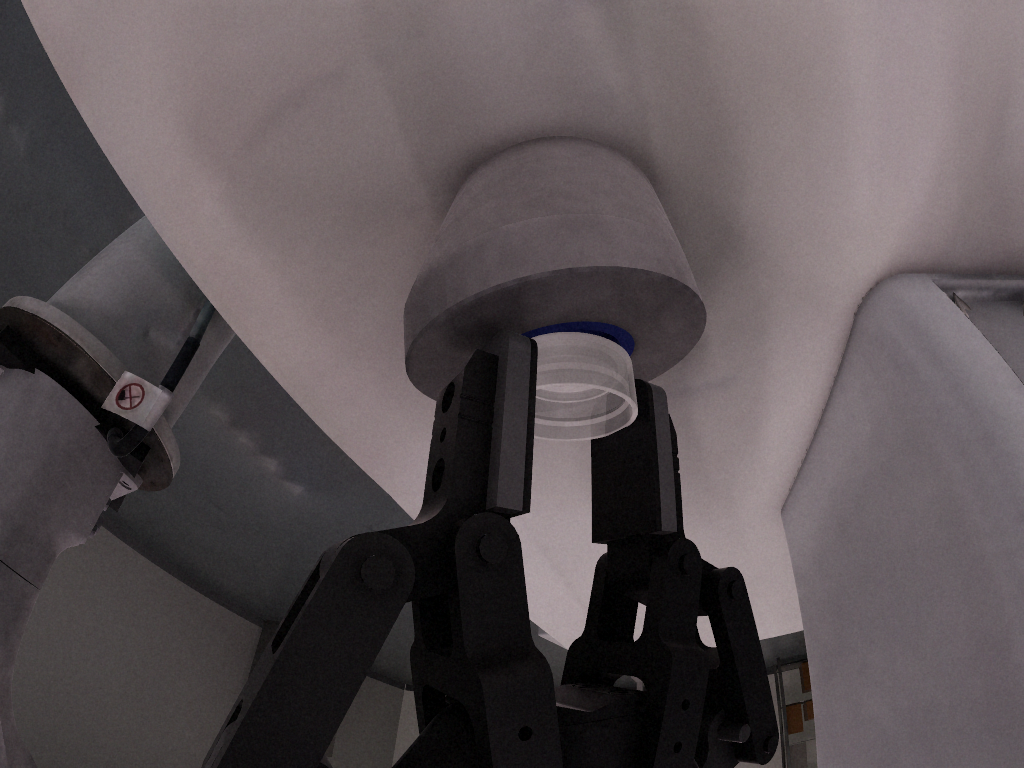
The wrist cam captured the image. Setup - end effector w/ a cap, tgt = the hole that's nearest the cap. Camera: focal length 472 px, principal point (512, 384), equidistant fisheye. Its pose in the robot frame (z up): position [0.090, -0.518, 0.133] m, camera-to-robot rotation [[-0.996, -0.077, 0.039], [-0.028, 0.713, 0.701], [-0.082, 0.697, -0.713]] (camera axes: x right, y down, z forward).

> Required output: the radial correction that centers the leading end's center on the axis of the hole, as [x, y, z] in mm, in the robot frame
[0.1, 6.7, -2.8]
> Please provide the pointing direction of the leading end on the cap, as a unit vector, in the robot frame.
[0.04, -0.31, -0.95]
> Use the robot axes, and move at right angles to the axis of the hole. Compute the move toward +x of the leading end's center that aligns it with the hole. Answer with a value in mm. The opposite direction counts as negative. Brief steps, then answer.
Move to the right ≈ -1.4 mm, along [-0.96, -0.24, -0.13]
Move away from the viewer ≈ 7.2 mm, along [-0.17, 0.89, -0.42]
x: -1.4 × -0.96 + 7.2 × -0.17 = 0.1 mm
So: 0.1
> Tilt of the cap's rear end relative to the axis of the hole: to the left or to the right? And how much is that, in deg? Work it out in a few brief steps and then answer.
Leading end at (566, 366)
10 mm back along its center line: (567, 404)
If it were straight, that would be at (574, 405)
The difference has a component of 6.8 px to the left
At about 4.31 px/mm, that's 6.8 / 4.31 = 1.6 mm
Its rear end leans asin(1.6 / 10) = 9° that way, so its leading end points to the right
So: Left, 9 deg
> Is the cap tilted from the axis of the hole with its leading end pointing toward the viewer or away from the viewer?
Away
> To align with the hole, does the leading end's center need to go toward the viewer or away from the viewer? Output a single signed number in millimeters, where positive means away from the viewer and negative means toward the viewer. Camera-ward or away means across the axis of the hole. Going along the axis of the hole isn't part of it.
7.2
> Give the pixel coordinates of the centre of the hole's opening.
(559, 361)
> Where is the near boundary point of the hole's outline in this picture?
(553, 332)
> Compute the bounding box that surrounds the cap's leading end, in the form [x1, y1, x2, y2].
[501, 330, 631, 395]
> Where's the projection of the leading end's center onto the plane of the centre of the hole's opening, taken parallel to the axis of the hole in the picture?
(563, 348)
